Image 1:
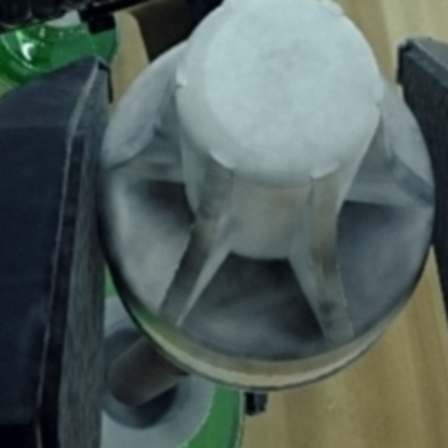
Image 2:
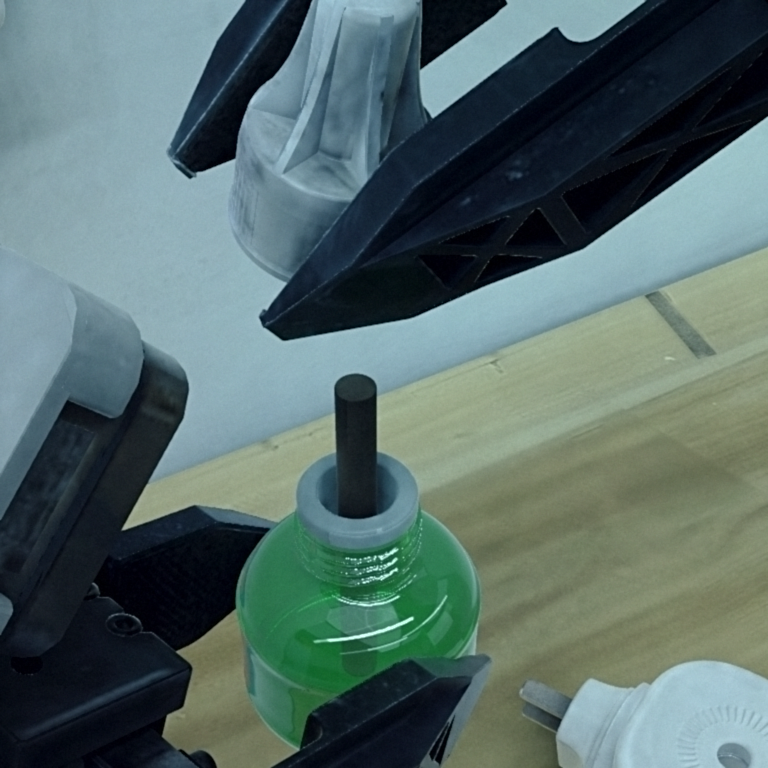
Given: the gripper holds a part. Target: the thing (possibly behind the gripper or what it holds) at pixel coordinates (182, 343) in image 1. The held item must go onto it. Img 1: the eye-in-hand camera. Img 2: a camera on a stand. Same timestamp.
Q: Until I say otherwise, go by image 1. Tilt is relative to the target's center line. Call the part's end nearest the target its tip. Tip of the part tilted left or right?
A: Right

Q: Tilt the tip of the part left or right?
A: Left

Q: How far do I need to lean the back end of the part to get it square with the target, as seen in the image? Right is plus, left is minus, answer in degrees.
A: 16°

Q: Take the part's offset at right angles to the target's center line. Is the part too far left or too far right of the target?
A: left

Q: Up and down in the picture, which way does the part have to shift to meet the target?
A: Down

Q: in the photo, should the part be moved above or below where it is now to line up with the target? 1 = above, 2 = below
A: 2

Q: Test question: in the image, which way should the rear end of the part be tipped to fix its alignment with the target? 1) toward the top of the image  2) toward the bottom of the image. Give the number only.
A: 1
